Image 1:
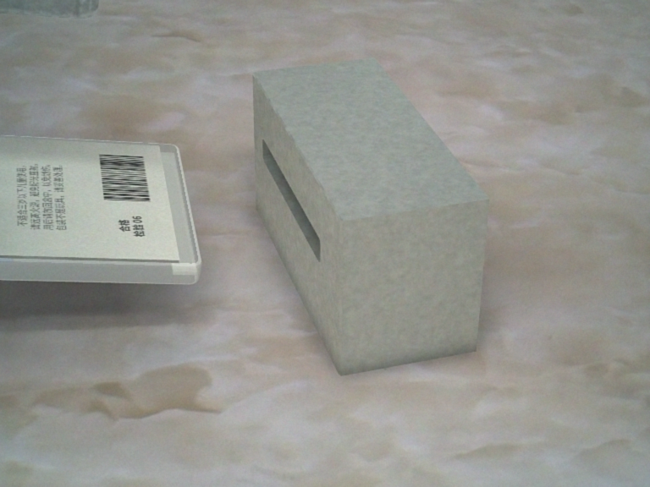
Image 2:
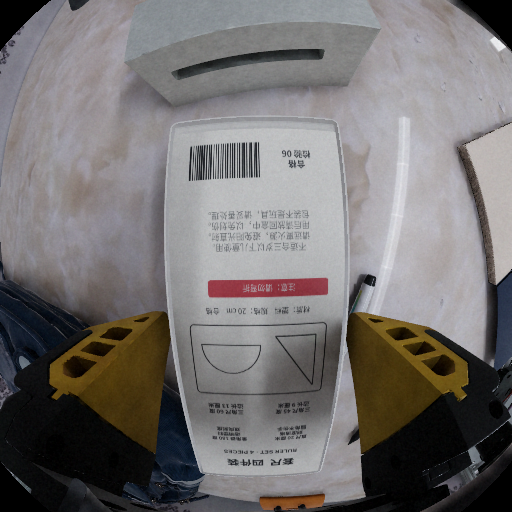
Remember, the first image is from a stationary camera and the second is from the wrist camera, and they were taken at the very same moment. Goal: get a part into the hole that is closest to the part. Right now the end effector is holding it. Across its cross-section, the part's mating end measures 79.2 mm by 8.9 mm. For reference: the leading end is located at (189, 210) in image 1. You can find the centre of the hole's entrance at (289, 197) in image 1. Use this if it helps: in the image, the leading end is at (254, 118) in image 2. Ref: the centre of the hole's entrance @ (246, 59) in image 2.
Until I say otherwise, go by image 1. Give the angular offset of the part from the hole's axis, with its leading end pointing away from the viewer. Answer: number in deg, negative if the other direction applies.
1
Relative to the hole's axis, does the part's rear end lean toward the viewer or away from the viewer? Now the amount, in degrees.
1 degree toward
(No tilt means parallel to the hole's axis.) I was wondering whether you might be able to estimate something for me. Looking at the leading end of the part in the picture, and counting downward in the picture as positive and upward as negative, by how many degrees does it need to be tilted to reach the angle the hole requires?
-10°
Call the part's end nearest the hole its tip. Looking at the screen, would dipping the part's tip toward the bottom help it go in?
No
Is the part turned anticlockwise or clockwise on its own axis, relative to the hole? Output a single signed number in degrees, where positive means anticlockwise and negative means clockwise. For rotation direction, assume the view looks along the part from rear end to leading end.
-5
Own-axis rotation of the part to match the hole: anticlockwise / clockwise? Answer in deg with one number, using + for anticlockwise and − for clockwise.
5
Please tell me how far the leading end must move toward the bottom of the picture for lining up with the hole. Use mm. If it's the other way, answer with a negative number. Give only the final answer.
0.4
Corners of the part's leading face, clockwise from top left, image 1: (180, 144), (203, 264), (200, 284), (177, 163)
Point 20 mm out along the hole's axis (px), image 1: (237, 204)
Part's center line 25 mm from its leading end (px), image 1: (121, 207)
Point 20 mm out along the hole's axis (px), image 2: (251, 88)
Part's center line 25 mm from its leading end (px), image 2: (255, 166)
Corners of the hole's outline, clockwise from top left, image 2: (169, 72), (325, 49), (322, 59), (177, 80)
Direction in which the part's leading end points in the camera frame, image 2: [-0.01, -1.00, -0.04]
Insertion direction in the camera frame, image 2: [-0.11, -0.98, -0.19]
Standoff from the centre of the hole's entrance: 37.8 mm
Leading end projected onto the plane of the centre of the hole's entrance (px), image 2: (246, 59)
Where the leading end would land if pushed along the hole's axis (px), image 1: (289, 196)
